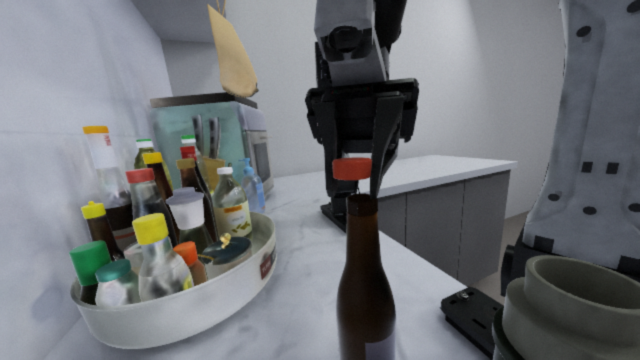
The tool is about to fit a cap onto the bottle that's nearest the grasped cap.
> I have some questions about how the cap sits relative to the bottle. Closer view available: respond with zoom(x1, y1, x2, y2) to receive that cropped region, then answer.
zoom(310, 140, 410, 240)
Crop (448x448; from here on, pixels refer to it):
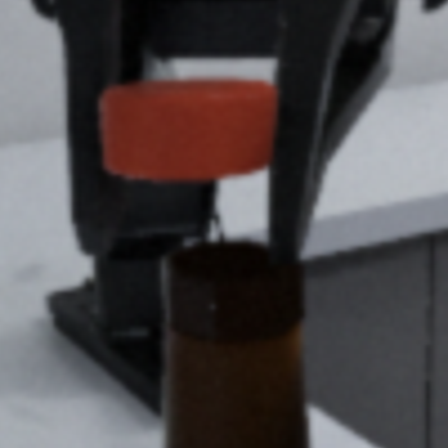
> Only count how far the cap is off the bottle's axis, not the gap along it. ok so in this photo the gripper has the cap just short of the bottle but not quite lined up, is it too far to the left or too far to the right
too far to the left
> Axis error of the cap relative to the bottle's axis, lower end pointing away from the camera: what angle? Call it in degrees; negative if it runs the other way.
-1.7
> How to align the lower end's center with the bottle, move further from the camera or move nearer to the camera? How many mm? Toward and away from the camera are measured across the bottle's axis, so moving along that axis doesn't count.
Hard to tell from this view: probably between 4.0 mm nearer and 7.0 mm further. I'd look again from closer, or from another side.
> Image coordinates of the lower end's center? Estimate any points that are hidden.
(188, 165)
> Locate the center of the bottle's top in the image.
(230, 259)
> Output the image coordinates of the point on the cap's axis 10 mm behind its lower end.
(187, 109)
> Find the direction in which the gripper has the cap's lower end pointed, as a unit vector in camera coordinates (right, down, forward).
[0.06, 0.98, 0.19]
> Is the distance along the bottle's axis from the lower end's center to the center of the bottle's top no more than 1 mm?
No
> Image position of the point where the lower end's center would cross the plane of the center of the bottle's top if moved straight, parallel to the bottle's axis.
(192, 257)
